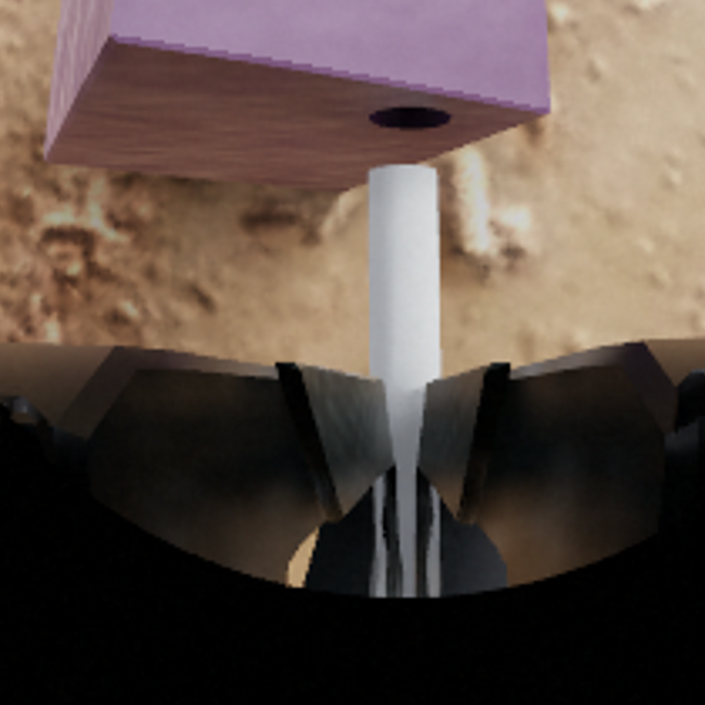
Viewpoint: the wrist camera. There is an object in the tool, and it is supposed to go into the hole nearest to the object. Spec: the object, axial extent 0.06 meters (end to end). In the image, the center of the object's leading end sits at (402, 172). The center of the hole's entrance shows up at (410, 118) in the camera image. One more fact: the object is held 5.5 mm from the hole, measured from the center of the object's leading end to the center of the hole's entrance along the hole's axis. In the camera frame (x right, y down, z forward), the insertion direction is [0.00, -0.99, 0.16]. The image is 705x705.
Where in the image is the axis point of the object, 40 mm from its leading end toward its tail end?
(407, 528)

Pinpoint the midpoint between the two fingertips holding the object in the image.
(401, 435)

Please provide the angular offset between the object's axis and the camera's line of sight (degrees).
77 deg

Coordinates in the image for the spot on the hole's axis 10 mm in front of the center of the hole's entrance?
(410, 206)

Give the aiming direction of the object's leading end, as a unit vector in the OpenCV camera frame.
[-0.01, -0.98, 0.17]

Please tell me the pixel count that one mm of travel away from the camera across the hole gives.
2.5

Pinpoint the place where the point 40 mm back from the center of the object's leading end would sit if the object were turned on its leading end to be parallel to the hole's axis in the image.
(401, 527)

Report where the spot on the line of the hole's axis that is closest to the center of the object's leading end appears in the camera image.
(410, 166)

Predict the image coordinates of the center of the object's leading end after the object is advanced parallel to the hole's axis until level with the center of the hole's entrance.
(402, 125)

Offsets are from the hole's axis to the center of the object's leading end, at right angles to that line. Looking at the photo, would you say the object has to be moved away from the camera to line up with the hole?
No

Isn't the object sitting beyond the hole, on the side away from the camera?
Yes

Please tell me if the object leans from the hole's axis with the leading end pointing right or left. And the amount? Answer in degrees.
Left, 1 deg
